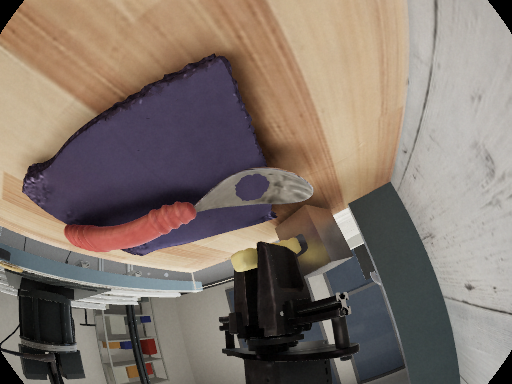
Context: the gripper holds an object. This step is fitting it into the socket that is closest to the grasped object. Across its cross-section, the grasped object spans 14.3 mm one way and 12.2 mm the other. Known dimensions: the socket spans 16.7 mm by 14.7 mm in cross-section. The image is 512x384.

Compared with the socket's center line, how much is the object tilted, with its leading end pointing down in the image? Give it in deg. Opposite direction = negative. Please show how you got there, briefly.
Leading end at (293, 247)
50 mm back along its center line: (242, 260)
If it were straight, that would be at (240, 248)
The difference has a component of 11.6 px down in the image
At about 1.71 px/mm, that's 11.6 / 1.71 = 6.8 mm
Its rear end leans asin(6.8 / 50) = 8° that way, so its leading end points up in the image
Answer: -8

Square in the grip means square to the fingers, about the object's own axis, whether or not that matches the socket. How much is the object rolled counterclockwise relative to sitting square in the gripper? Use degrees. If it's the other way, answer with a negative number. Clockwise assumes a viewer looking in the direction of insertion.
4

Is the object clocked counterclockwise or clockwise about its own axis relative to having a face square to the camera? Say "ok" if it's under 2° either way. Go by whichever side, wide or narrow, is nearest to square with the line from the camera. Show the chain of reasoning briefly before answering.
Across its leading end, its midline runs from (290, 240) to (297, 253)
Square to the camera, that would run from (292, 239) to (295, 254)
So it's rolled about 13° counterclockwise
Answer: counterclockwise

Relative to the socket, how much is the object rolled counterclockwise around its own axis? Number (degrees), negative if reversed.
-2
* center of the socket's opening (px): (297, 246)
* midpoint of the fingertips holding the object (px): (260, 252)
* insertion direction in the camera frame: [0.74, 0.17, 0.65]
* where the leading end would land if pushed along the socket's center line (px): (295, 246)
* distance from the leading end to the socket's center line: 2.4 mm
